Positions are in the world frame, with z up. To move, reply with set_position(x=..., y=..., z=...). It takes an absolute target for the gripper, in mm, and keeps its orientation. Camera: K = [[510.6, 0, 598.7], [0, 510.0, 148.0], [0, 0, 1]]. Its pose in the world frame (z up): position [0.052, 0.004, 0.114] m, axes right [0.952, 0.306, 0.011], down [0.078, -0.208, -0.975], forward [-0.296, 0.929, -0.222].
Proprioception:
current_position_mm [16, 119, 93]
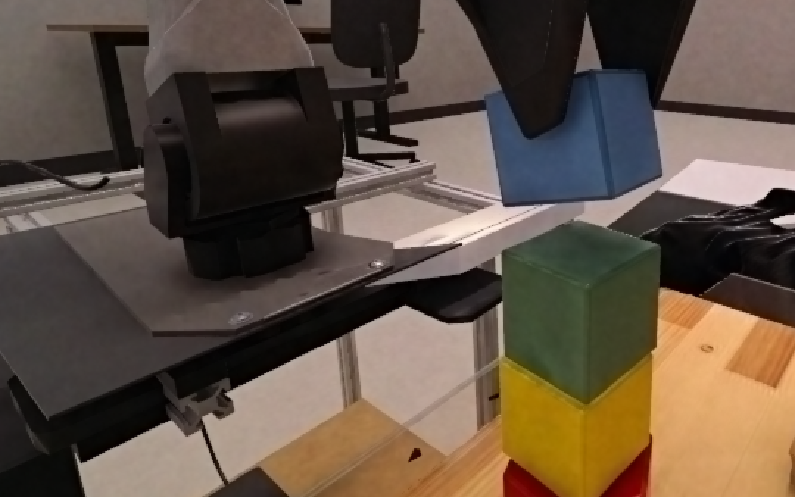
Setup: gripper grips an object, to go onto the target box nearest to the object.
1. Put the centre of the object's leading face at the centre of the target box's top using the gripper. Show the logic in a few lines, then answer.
Now at [16, 119, 93]
Move by [0, -2, -14]
x: 16 + 0 = 16
y: 119 - 2 = 117
z: 93 - 14 = 79
Answer: set_position(x=16, y=117, z=79)
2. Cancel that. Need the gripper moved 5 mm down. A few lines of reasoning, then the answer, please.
Now at [16, 119, 93]
Move by [0, 0, -5]
x: 16 + 0 = 16
y: 119 + 0 = 119
z: 93 - 5 = 88
Answer: set_position(x=16, y=119, z=88)
